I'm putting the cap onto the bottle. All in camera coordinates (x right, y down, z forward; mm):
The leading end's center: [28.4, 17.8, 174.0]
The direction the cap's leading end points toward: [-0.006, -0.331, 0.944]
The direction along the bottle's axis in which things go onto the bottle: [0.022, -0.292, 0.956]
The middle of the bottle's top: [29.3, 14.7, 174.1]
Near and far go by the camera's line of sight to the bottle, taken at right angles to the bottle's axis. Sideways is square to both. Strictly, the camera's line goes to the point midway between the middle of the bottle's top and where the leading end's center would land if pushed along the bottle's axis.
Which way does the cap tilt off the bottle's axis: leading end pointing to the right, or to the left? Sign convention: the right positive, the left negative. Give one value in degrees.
-1

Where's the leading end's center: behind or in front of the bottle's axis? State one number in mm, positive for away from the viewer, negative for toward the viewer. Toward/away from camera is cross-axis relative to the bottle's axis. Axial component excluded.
2.4

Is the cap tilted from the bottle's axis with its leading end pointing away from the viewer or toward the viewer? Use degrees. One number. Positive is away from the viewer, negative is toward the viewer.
-3

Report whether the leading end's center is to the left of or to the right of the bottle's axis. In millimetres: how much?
left, 1.9 mm
